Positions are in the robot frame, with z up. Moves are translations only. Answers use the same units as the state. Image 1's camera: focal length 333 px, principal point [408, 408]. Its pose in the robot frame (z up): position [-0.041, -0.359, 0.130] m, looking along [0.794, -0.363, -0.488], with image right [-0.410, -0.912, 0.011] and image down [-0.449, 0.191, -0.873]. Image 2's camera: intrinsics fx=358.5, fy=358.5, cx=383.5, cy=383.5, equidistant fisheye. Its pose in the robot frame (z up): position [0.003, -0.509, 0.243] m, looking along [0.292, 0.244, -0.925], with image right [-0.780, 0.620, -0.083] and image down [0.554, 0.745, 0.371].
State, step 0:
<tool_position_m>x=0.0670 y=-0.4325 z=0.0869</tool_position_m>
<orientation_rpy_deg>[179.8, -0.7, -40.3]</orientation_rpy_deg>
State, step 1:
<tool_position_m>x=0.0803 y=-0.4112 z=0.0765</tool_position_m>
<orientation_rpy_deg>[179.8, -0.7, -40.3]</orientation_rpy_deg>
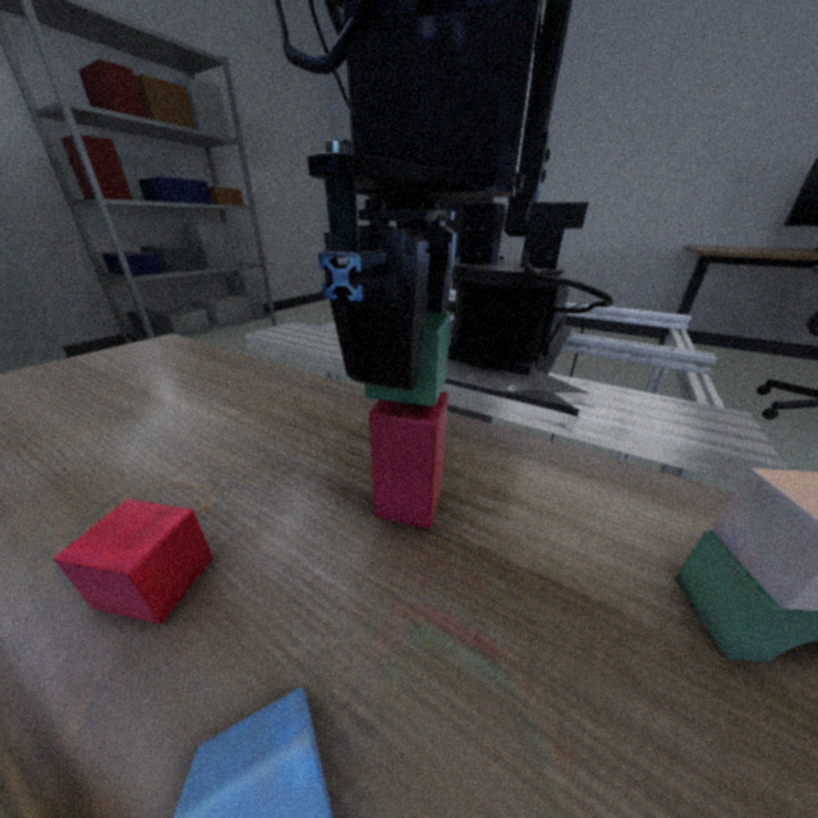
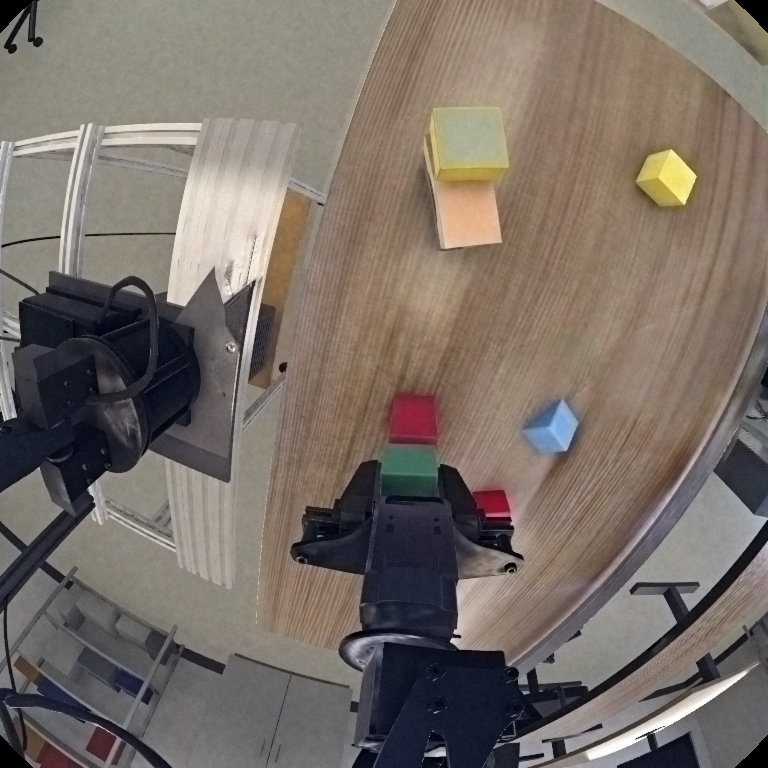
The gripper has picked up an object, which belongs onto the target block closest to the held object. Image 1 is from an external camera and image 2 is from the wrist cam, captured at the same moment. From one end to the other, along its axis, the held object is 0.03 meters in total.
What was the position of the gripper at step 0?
x=0.0670 y=-0.4325 z=0.0869
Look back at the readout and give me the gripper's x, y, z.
x=0.0803 y=-0.4112 z=0.0765
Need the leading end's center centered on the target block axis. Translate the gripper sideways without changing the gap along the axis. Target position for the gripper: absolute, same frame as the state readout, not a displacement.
x=0.0777 y=-0.4114 z=0.0765
